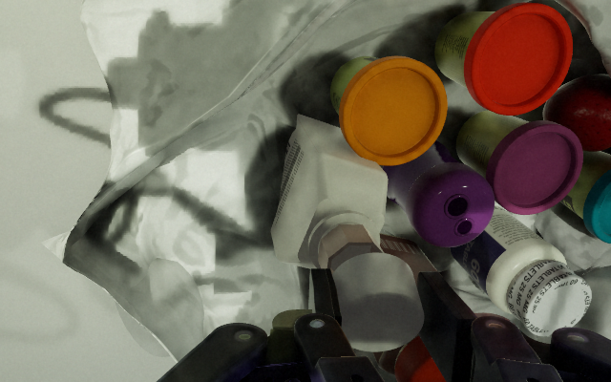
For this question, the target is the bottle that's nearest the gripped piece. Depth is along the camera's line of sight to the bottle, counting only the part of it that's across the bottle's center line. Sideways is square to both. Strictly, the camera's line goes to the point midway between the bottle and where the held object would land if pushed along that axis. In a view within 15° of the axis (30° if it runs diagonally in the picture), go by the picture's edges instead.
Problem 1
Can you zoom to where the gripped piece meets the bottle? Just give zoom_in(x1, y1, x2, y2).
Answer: zoom_in(310, 190, 460, 340)
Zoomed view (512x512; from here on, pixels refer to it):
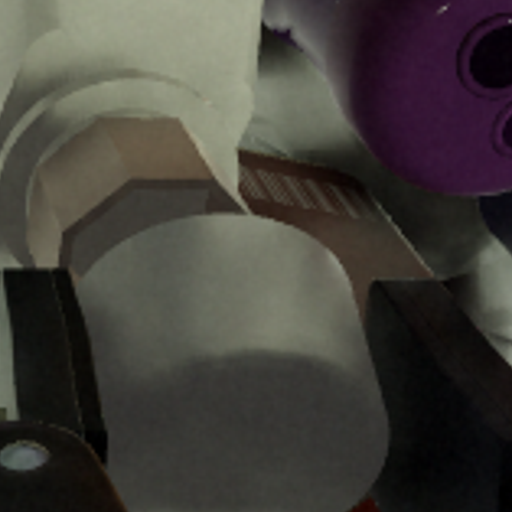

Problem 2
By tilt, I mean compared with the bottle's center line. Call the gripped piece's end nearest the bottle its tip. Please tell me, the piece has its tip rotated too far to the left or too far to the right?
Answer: Too far to the right.

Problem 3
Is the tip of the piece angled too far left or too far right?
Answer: Too far right

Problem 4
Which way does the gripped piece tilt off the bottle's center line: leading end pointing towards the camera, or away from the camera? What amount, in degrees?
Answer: Towards, 5 degrees

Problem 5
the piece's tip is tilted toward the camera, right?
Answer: yes
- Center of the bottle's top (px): (158, 271)
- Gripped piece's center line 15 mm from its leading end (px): (231, 434)
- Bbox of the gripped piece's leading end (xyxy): [65, 214, 354, 420]
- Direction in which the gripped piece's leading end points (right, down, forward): [-0.02, -0.56, 0.83]
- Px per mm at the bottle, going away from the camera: 7.3
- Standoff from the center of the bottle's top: 10.9 mm
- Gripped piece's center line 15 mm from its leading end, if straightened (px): (256, 413)
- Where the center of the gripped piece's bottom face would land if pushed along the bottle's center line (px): (179, 265)
